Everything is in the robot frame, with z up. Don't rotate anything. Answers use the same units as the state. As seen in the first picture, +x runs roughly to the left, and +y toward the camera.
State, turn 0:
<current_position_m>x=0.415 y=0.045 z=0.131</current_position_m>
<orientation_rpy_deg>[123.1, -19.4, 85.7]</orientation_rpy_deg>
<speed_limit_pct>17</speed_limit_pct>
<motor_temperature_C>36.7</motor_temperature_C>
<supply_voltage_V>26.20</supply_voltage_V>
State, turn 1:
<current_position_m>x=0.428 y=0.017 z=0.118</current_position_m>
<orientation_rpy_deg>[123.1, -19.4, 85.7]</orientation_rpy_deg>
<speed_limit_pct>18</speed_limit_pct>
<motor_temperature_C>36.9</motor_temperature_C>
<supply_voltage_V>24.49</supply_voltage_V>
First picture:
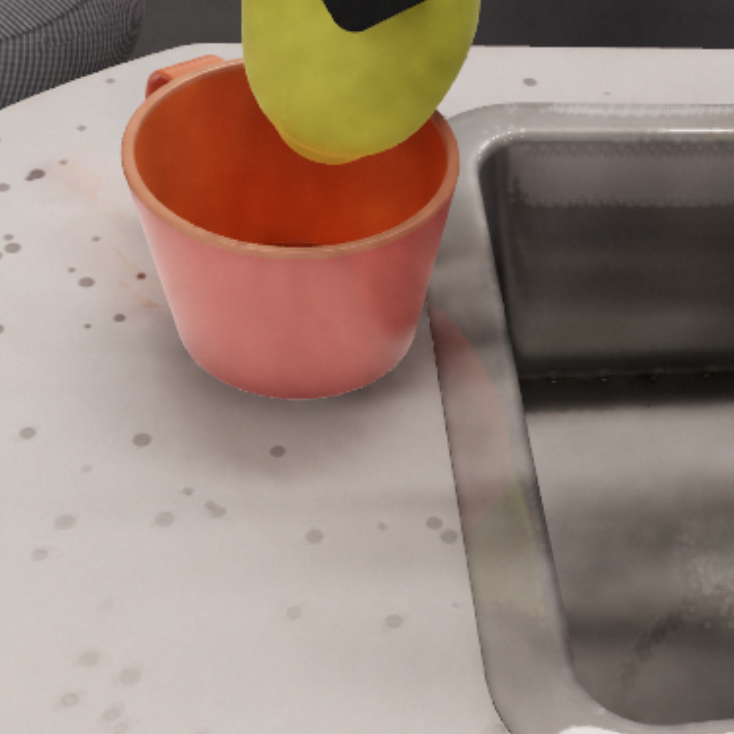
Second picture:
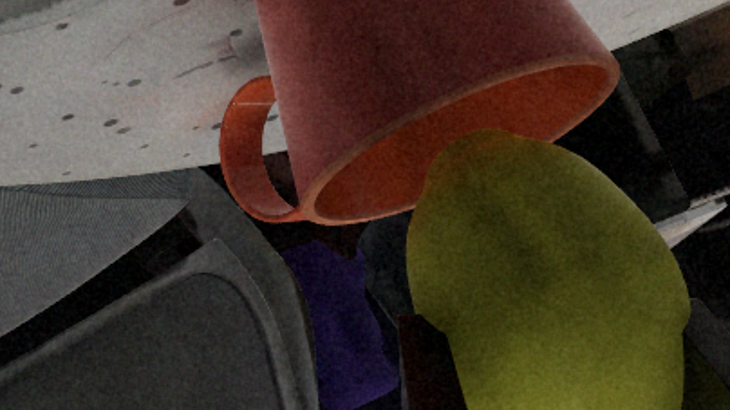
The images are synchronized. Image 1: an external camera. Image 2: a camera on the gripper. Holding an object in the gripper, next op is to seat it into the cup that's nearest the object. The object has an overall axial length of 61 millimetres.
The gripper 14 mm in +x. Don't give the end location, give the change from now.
x=0.014 y=0.000 z=0.000
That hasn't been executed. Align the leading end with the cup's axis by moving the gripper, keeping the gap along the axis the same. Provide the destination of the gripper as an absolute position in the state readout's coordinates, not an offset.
x=0.433 y=0.017 z=0.118
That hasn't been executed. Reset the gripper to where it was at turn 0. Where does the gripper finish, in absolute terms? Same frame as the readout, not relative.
x=0.415 y=0.045 z=0.131
